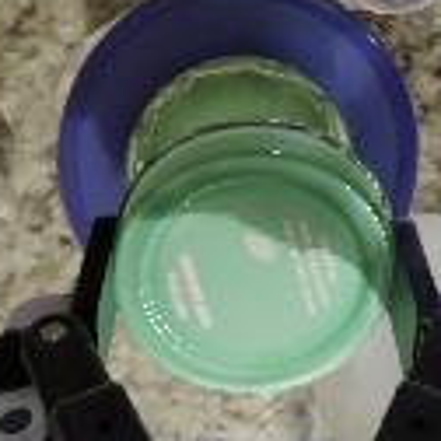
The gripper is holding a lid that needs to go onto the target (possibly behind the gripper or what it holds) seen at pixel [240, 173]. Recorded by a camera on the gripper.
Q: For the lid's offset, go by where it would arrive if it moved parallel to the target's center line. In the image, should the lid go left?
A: Yes
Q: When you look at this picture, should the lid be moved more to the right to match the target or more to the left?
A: left
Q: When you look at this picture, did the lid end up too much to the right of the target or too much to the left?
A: right
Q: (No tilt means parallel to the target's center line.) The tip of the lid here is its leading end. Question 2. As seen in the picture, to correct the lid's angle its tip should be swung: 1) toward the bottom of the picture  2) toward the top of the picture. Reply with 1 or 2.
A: 1
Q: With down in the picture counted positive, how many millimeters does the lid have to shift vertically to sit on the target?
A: -12 mm
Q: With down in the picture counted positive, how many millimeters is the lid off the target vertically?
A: 12 mm
